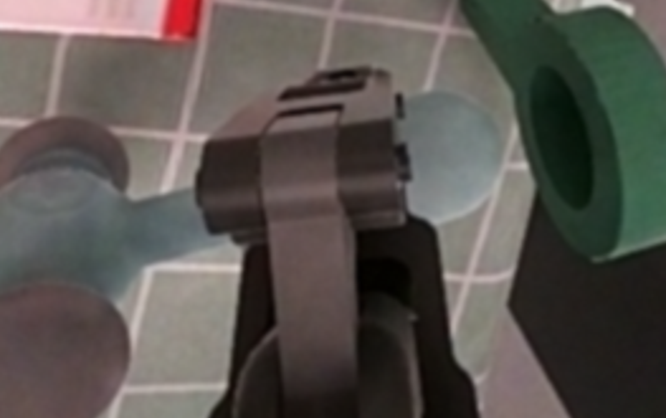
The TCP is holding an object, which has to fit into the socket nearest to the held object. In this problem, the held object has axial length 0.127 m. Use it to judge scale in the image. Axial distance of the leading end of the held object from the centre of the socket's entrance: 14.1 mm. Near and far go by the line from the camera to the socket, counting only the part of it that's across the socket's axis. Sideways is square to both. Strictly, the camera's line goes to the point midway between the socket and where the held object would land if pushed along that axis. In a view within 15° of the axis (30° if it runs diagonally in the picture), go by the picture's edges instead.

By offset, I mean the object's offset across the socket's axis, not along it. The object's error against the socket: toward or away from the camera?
Away

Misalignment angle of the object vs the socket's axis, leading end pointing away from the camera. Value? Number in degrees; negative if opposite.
0.8
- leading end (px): [500, 137]
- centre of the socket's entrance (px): [559, 136]
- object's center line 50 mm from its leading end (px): [309, 186]
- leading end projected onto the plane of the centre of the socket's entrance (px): [549, 125]
